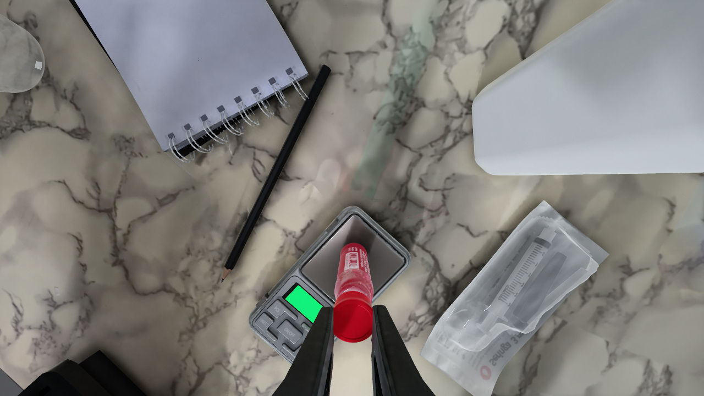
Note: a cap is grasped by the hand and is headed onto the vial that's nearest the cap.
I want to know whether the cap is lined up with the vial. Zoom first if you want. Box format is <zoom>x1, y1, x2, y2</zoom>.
<zoom>310, 260, 410, 360</zoom>
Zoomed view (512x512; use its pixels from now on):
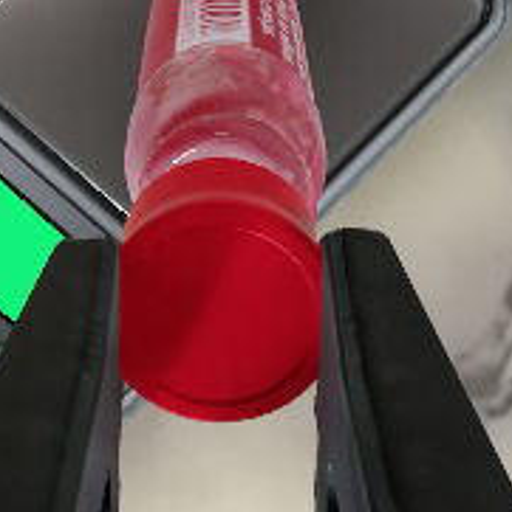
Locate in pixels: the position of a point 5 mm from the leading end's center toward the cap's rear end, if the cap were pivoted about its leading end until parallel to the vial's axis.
[219, 281]
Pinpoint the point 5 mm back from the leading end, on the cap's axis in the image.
[219, 284]
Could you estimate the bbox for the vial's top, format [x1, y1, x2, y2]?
[134, 130, 317, 302]
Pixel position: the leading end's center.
[219, 245]
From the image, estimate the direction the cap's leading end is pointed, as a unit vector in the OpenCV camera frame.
[0.00, -0.15, 0.99]
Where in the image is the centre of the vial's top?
[226, 216]
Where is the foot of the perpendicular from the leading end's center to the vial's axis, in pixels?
[226, 241]
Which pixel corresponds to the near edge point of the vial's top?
[225, 128]
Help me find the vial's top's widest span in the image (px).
183
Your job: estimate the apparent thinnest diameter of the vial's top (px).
172
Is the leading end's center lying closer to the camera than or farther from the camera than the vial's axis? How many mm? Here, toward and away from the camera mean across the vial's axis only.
0.3 mm farther
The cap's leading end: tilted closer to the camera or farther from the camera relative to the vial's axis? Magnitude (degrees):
3° closer
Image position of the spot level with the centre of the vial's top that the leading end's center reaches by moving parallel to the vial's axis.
[219, 219]
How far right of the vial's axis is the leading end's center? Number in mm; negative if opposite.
-0.5
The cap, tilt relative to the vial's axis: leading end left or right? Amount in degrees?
0°
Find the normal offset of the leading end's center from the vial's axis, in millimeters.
0.6
